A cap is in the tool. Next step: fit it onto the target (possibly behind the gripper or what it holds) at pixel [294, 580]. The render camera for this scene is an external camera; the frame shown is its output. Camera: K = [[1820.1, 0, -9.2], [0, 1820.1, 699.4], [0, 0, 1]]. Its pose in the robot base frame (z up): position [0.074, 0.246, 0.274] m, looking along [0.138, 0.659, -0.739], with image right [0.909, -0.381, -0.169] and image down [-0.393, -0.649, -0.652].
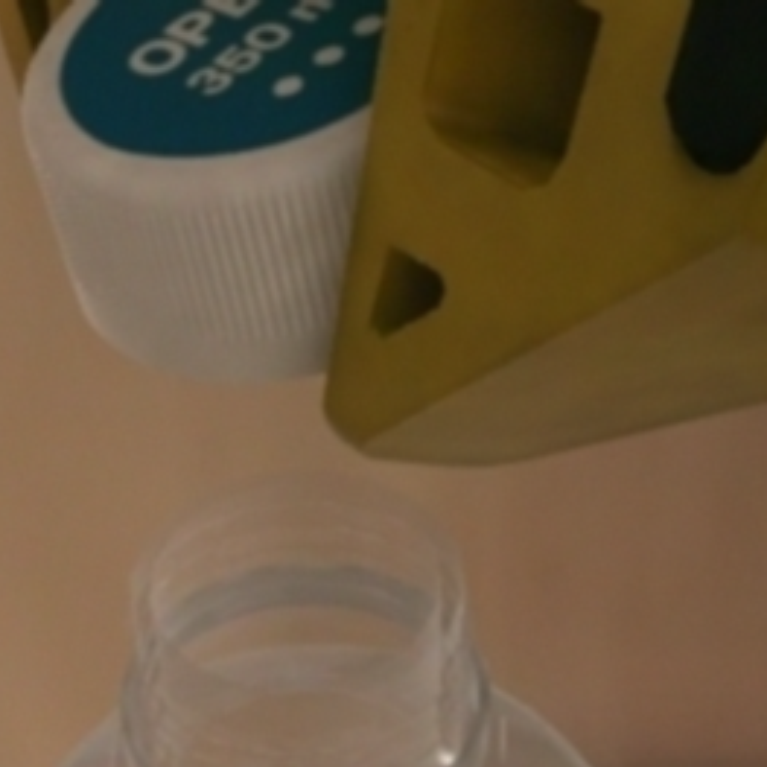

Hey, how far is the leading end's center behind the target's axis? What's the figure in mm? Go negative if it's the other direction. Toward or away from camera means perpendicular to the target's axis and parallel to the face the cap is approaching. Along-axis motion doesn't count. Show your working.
Leading end at (299, 222), target at (294, 580)
Gap along the axis ≈ 30.8 mm
Pushed straight on, it lands at (316, 554)
Its miss has a component of 23.8 px away from the viewer
Scale that way ≈ 9.12 px/mm
Offset = 23.8 / 9.12 = 2.6 mm
Final answer: +2.6
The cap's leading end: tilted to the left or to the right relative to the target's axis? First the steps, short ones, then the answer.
Leading end at (299, 222)
10 mm back along its center line: (269, 93)
If it were straight, that would be at (292, 84)
The difference has a component of 23.6 px to the left
At about 16.49 px/mm, that's 23.6 / 16.49 = 1.4 mm
Its tail end leans asin(1.4 / 10) = 8° that way, so its leading end points to the right
Final answer: Right
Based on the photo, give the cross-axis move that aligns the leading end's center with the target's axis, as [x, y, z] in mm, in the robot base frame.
[-2.8, -1.5, 0.0]
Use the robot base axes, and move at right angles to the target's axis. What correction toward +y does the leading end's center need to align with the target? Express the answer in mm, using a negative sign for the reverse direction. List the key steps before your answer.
Move to the right ≈ -1.8 mm, along [0.89, -0.45, 0.00]
Move away from the viewer ≈ -2.6 mm, along [0.45, 0.89, 0.00]
y: -1.8 × -0.45 + -2.6 × 0.89 = -1.5 mm
Final answer: -1.5
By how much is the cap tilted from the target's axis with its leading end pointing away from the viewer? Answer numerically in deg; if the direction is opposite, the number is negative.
+3
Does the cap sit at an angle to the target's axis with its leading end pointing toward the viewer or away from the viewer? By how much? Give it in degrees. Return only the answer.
Away, 3°
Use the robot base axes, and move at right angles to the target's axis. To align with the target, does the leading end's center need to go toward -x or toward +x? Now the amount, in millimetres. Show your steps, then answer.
Move to the right ≈ -1.8 mm, along [0.89, -0.45, 0.00]
Move away from the viewer ≈ -2.6 mm, along [0.45, 0.89, 0.00]
x: -1.8 × 0.89 + -2.6 × 0.45 = -2.8 mm
Final answer: -x, 2.8 mm
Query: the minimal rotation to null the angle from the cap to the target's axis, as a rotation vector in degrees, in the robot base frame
[1, 9, 0]
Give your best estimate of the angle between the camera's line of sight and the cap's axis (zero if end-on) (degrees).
53°
